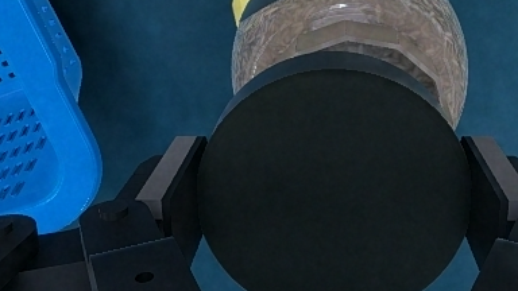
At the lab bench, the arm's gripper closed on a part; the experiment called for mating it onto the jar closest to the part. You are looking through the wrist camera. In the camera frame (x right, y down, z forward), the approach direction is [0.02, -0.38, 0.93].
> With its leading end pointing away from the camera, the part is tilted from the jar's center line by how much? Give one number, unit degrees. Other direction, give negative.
+5
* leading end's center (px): [333, 168]
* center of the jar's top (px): [353, 130]
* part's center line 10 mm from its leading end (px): [333, 186]
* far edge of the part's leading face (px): [338, 275]
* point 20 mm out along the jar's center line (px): [356, 164]
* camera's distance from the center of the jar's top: 18.1 cm
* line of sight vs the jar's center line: 26 degrees
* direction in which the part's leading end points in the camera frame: [0.02, -0.30, 0.95]
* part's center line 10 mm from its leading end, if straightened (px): [333, 189]
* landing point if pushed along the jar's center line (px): [332, 132]
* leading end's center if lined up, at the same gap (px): [356, 166]
